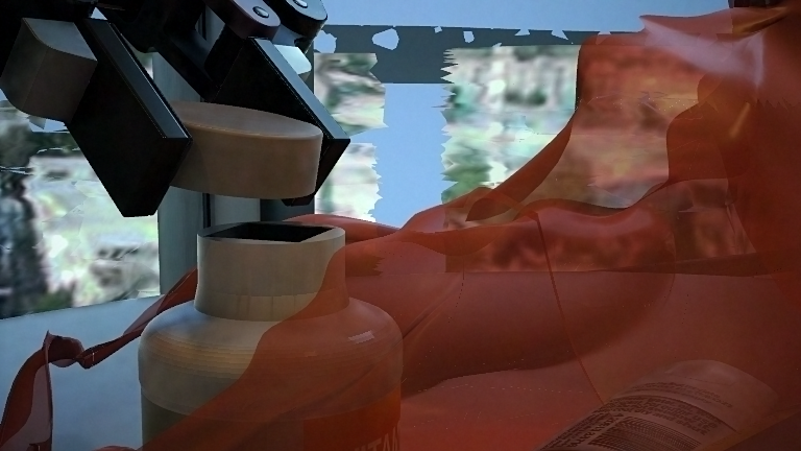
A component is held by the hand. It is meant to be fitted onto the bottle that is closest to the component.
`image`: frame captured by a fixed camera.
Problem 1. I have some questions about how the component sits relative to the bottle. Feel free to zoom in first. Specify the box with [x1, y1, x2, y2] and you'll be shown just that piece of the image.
[20, 10, 400, 390]
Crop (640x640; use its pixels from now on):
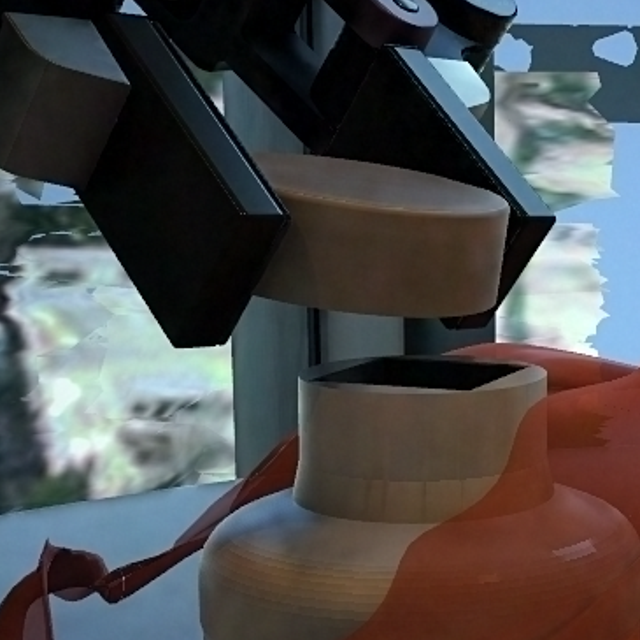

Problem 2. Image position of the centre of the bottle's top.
(424, 372)

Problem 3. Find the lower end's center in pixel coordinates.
(344, 279)

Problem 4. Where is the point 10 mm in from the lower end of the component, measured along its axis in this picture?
(353, 202)

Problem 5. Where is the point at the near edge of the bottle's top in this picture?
(427, 393)

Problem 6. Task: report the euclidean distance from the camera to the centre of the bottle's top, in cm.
20.4 cm

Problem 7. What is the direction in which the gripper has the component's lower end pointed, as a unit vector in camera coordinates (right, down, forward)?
[-0.16, 0.96, 0.22]

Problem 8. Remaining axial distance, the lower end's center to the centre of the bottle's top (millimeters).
11.0 mm

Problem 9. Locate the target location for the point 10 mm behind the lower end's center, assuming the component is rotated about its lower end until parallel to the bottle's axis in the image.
(343, 200)

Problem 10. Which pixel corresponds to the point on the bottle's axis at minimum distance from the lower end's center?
(423, 285)

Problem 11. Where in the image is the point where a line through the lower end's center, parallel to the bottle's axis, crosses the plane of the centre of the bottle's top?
(345, 363)

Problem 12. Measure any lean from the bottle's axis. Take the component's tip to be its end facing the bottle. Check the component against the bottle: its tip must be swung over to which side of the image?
Right

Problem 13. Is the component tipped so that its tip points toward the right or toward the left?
Its tip points toward the left.

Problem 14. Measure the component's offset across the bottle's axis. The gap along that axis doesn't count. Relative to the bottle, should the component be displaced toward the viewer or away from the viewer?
Toward the viewer

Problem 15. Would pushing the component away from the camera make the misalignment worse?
Yes

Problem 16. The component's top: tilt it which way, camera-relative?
Away from the camera.

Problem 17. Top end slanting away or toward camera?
toward

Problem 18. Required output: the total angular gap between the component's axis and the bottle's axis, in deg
9.6
